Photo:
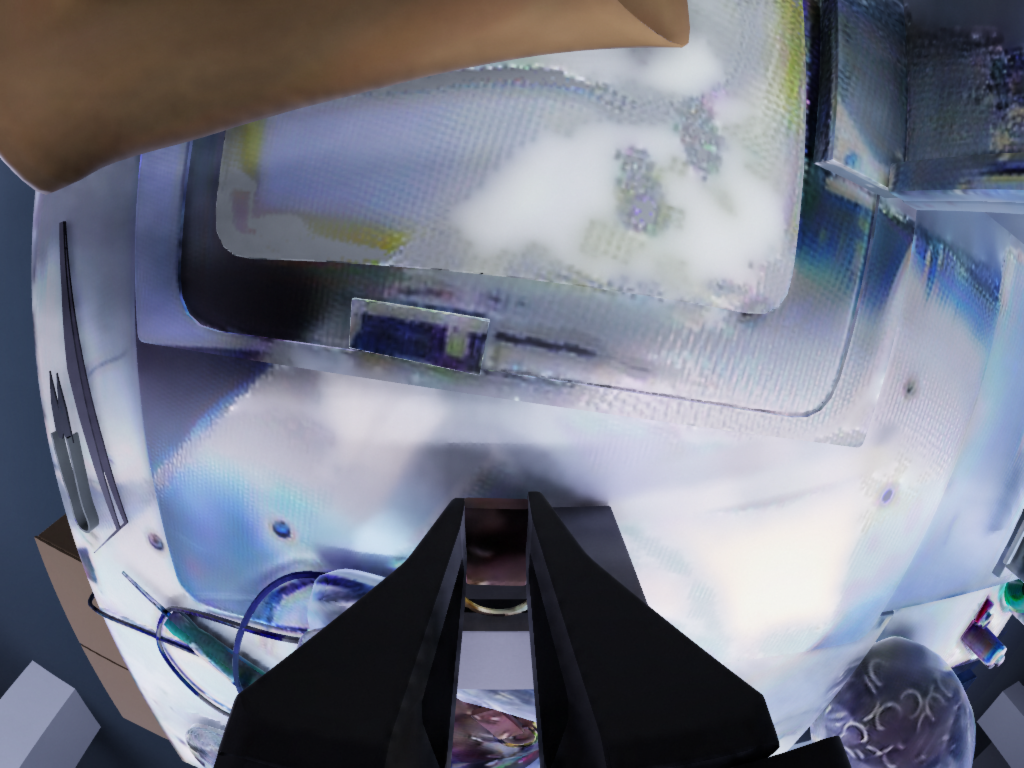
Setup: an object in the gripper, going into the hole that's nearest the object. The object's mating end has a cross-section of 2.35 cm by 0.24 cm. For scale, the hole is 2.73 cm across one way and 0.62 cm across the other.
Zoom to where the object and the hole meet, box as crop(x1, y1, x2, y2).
crop(370, 420, 610, 660)
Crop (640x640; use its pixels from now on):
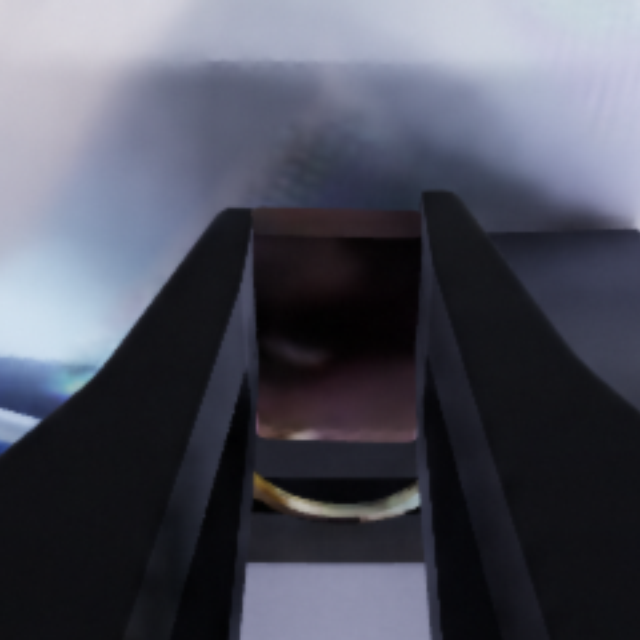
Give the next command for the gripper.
Tilt the object's back end 12° to the far side, pivoting on its leading end. Shift the object 4.4 mm to the far side. Then push it straight in.
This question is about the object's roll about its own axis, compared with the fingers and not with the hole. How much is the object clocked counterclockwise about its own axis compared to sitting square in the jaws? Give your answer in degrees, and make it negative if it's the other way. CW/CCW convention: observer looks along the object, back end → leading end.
-2
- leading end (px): x=339, y=520
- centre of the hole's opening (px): x=337, y=495
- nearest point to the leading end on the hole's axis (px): x=337, y=494
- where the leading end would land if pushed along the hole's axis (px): x=339, y=521
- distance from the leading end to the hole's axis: 4.4 mm
